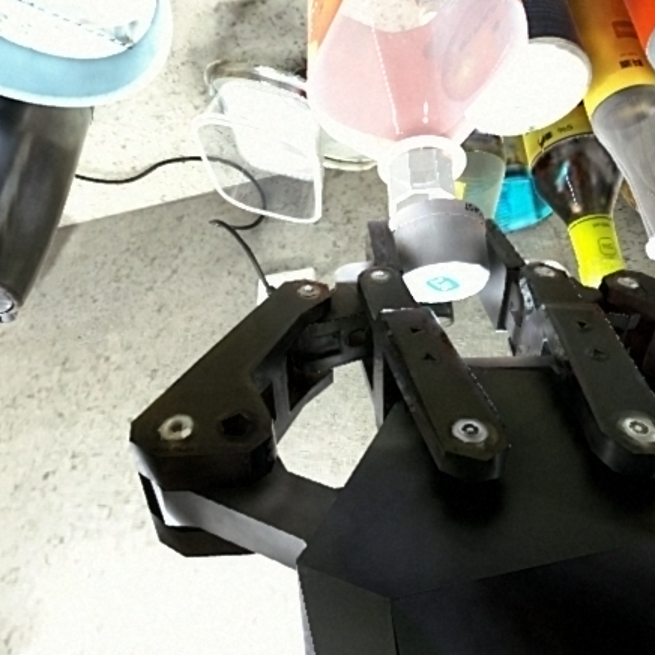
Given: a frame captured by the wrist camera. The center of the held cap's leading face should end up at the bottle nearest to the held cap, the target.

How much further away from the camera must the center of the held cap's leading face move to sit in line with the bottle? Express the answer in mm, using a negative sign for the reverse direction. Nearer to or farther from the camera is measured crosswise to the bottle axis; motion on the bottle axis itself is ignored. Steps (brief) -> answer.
Leading end at (434, 223), bottle at (422, 208)
Gap along the axis ≈ 15.0 mm
Pushed straight on, it lands at (430, 186)
Its miss has a component of 21.0 px toward the camera
Scale that way ≈ 1.54 px/mm
Offset = 21.0 / 1.54 = 13.6 mm
Final answer: 13.6
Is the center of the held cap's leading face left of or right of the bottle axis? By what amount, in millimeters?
Right, 3.6 mm
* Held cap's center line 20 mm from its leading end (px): (442, 278)
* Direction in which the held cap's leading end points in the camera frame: [-0.04, -0.90, 0.43]
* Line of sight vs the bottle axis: 58°
